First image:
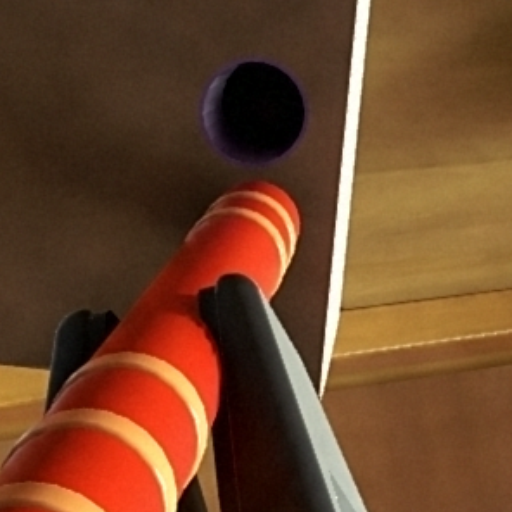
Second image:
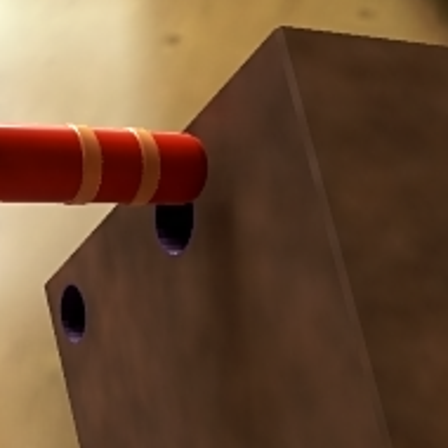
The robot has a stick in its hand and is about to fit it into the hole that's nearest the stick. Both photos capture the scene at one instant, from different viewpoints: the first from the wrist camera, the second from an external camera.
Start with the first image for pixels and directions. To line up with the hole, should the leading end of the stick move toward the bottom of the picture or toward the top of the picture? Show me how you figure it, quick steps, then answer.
Leading end at (257, 220), hole at (253, 112)
Gap along the axis ≈ 2.0 mm
Pushed straight in, it lands at (260, 217)
Its miss has a component of 104.4 px toward the bottom of the picture
Scale that way ≈ 11.9 px/mm
Offset = 104.4 / 11.9 = 8.8 mm
So: Up
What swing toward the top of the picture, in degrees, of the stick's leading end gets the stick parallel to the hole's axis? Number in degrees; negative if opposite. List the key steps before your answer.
Leading end at (257, 220)
50 mm back along its center line: (134, 418)
If it were straight, that would be at (156, 373)
The difference has a component of 46.3 px toward the bottom of the picture
At about 19.56 px/mm, that's 46.3 / 19.56 = 2.4 mm
Its rear end leans asin(2.4 / 50) = 3° that way, so its leading end points toward the top of the picture
So: -3
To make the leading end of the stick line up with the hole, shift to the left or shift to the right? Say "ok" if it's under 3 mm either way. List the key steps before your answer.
Leading end at (257, 220), hole at (253, 112)
Gap along the axis ≈ 2.0 mm
Pushed straight in, it lands at (260, 217)
Its miss has a component of 6.6 px to the right
Scale that way ≈ 11.93 px/mm
Offset = 6.6 / 11.93 = 0.6 mm
So: ok
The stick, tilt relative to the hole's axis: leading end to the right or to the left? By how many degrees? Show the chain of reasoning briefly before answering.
Leading end at (257, 220)
50 mm back along its center line: (134, 418)
If it were straight, that would be at (156, 373)
The difference has a component of 23.2 px to the left
At about 20.05 px/mm, that's 23.2 / 20.05 = 1.2 mm
Its rear end leans asin(1.2 / 50) = 1° that way, so its leading end points to the right
So: Right, 1°
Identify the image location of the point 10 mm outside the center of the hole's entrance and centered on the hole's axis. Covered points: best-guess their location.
(240, 122)
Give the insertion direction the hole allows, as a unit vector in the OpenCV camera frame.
[0.10, -0.18, 0.98]
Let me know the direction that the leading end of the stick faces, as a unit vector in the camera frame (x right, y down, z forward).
[0.12, -0.23, 0.97]
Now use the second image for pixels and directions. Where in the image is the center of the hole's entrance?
(173, 217)
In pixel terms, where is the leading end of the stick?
(194, 169)
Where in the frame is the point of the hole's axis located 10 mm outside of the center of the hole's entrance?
(97, 217)
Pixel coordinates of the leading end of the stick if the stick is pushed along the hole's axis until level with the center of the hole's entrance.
(209, 170)
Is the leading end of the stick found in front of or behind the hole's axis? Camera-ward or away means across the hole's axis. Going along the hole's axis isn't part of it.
In front
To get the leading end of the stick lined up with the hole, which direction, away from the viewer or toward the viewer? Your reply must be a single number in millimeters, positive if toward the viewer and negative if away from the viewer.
-7.1
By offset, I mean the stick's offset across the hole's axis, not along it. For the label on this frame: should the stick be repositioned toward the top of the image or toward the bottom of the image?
Bottom
